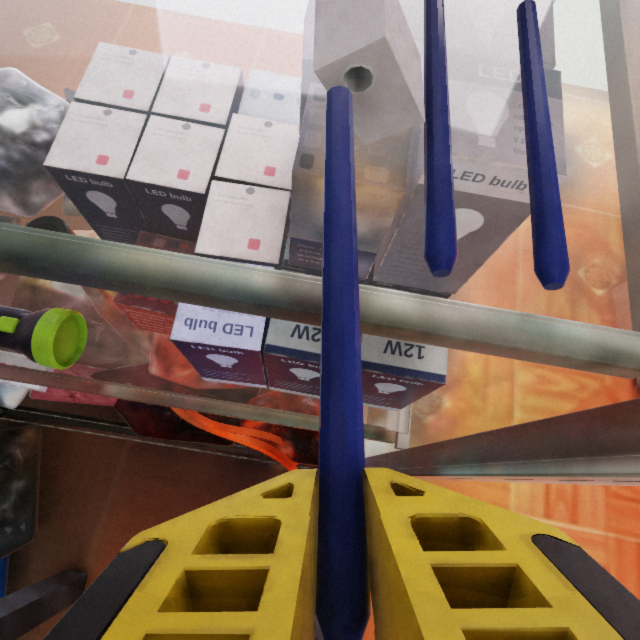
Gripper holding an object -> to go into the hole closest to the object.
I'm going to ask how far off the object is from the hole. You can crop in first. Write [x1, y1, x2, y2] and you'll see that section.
[240, 20, 410, 190]
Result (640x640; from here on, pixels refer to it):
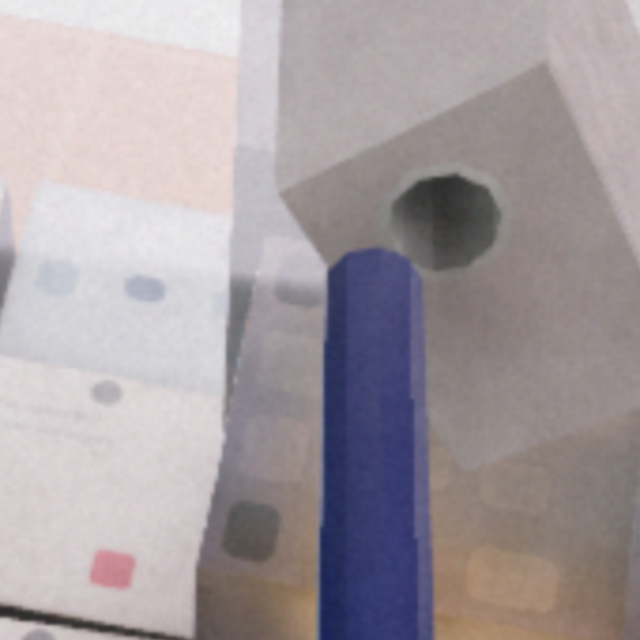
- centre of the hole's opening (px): (443, 224)
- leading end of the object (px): (372, 289)
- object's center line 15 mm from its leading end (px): (373, 438)
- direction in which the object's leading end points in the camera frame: [0.01, -0.94, 0.35]
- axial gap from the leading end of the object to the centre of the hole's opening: 11 mm
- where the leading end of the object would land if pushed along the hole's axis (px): (373, 188)
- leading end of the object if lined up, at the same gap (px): (444, 323)
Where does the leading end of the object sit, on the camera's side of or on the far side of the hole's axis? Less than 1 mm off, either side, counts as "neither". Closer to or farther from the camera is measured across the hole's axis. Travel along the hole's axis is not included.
camera's side
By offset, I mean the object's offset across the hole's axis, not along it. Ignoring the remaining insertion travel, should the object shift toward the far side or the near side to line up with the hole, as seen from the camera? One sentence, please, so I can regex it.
It should shift toward the far side.
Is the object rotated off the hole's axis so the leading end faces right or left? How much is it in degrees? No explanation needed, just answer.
1° left
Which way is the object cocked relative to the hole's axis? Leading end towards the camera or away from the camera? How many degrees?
1° away
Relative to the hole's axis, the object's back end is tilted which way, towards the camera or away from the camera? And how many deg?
1° towards
